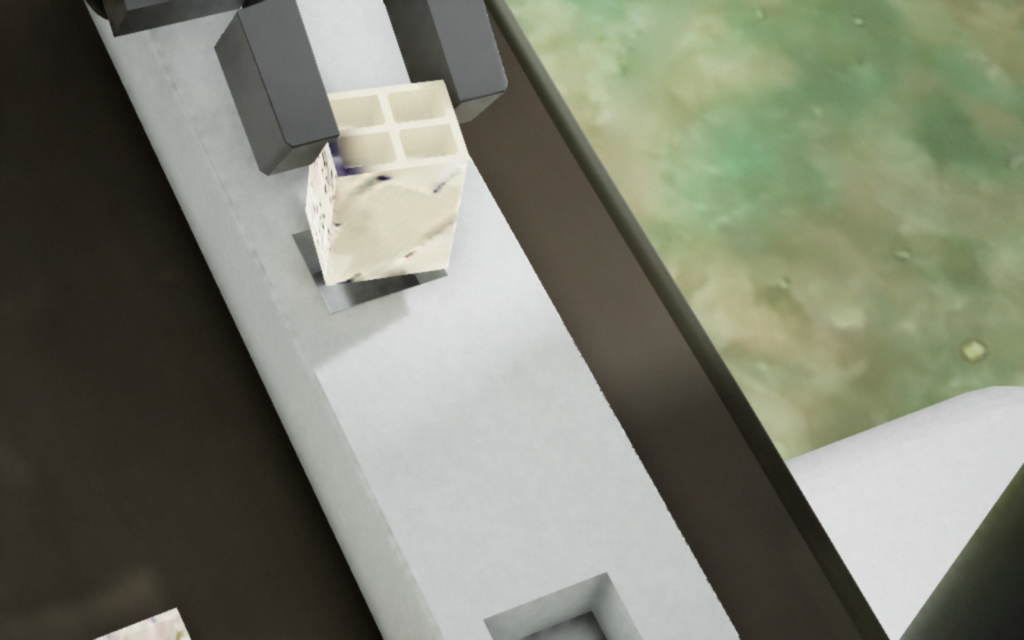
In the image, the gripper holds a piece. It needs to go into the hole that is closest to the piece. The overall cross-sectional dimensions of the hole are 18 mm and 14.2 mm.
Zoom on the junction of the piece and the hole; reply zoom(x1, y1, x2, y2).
zoom(190, 70, 530, 410)
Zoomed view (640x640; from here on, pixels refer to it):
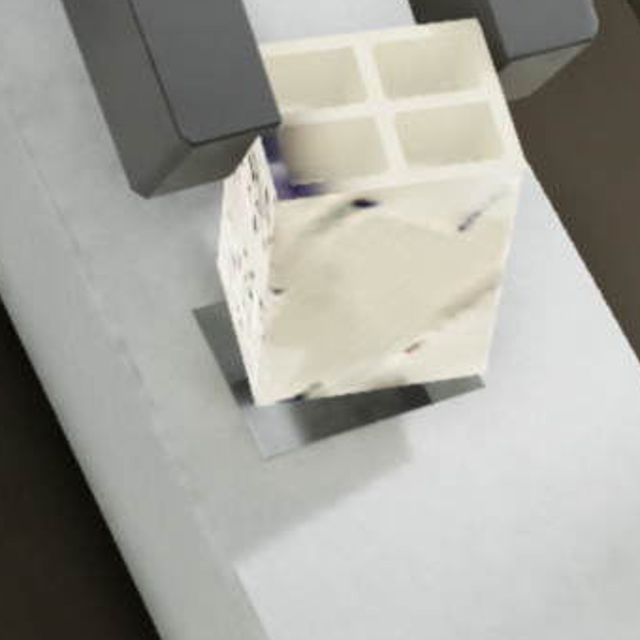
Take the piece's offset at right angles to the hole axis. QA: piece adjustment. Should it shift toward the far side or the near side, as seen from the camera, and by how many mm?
Far side, 1.4 mm
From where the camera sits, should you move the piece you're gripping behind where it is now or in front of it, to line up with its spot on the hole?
Behind
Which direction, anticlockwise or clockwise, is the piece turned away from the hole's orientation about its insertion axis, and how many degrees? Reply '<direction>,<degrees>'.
clockwise,10
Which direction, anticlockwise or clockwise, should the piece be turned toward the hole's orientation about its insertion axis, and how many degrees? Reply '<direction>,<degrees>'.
anticlockwise,10
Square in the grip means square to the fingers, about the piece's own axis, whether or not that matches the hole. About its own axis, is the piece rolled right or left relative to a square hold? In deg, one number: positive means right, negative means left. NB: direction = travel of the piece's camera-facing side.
-9
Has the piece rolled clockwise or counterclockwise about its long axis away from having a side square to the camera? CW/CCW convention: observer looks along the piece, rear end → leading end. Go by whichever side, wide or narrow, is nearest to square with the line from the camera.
counterclockwise
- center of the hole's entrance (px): [338, 348]
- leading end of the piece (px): [351, 315]
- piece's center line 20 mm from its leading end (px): [375, 144]
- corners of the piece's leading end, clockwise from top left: [215, 258], [442, 227], [488, 372], [256, 407]
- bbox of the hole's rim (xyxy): [190, 243, 485, 458]
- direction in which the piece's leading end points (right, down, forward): [-0.14, 0.56, 0.82]
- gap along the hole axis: 6.4 mm
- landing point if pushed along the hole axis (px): [344, 365]
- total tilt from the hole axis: 1°
